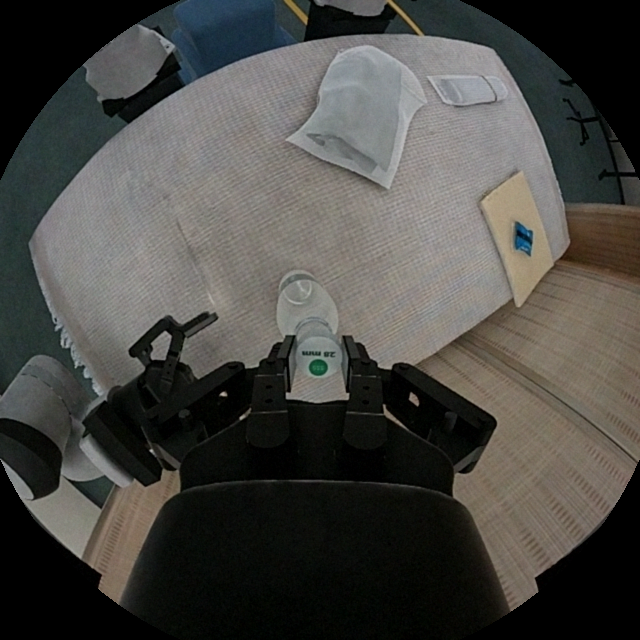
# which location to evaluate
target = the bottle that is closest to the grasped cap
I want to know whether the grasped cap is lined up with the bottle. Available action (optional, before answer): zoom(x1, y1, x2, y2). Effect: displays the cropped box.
zoom(270, 290, 370, 390)
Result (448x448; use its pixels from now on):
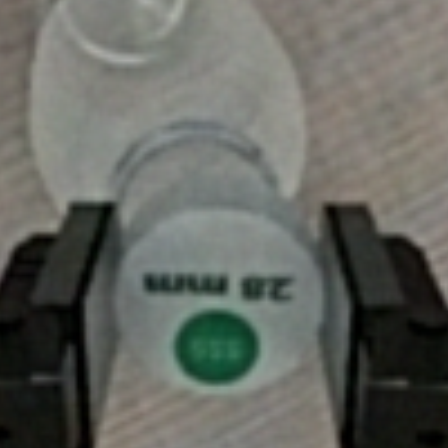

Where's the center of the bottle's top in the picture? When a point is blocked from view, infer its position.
(204,241)

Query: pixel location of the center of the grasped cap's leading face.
(218,267)

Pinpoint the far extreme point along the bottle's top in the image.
(228,308)

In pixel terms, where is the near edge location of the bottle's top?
(179,171)

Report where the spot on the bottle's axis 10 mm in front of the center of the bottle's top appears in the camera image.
(212,265)

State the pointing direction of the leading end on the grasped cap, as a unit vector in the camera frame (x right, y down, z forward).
[0.00, -0.28, 0.96]

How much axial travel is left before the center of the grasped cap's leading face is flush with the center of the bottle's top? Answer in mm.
15.8 mm

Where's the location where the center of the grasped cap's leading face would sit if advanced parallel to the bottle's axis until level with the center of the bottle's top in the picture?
(204,228)

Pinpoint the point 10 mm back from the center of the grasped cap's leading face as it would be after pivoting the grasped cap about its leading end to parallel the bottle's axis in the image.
(228,295)

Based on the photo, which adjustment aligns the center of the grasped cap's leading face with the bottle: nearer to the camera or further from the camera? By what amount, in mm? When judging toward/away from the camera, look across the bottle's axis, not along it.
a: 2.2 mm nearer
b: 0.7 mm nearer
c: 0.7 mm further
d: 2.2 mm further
d

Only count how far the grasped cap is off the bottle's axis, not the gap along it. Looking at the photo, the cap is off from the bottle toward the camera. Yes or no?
Yes

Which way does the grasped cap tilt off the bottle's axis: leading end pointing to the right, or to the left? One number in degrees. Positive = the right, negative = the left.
8

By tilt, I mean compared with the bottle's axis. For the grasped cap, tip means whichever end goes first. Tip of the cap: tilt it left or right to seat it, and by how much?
Left by 8°
